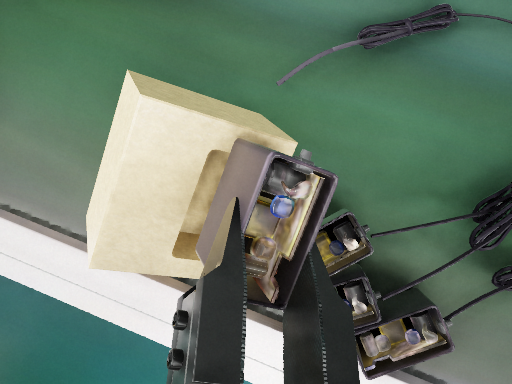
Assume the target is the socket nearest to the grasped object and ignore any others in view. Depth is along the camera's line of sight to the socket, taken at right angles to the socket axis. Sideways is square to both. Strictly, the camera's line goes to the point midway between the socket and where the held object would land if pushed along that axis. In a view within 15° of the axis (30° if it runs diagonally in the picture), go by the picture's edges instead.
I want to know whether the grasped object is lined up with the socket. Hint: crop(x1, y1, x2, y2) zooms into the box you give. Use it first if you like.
crop(50, 10, 360, 320)
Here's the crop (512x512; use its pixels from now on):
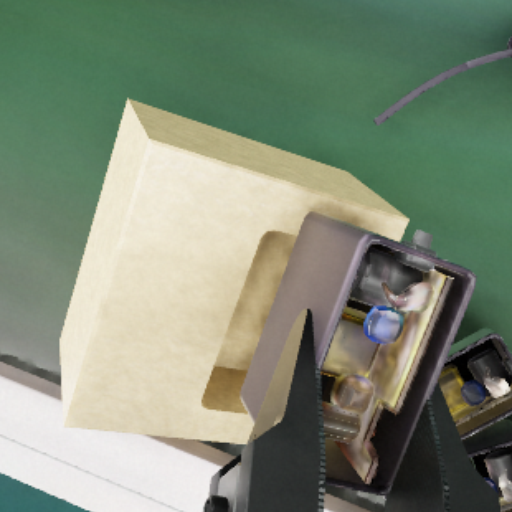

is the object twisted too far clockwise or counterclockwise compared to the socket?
clockwise

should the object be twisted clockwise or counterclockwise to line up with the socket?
counterclockwise

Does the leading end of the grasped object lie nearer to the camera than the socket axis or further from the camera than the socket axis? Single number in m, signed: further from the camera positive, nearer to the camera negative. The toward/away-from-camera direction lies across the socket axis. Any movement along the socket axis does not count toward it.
-0.003

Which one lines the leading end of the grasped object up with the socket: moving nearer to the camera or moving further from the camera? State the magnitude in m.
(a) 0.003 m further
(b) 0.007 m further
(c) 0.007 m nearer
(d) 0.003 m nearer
a

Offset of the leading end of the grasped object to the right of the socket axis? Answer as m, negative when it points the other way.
0.010

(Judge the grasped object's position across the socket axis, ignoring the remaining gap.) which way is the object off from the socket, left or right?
right

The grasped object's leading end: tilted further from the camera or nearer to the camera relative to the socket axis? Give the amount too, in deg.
Further, 13°

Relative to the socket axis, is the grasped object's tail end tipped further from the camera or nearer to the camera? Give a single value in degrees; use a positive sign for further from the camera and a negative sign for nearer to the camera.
-13
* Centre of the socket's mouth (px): (281, 331)
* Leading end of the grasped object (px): (318, 319)
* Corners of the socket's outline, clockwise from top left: (264, 227), (365, 254), (295, 419), (198, 408)
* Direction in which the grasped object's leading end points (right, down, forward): [-0.33, -0.23, 0.92]
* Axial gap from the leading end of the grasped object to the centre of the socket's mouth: 0.009 m
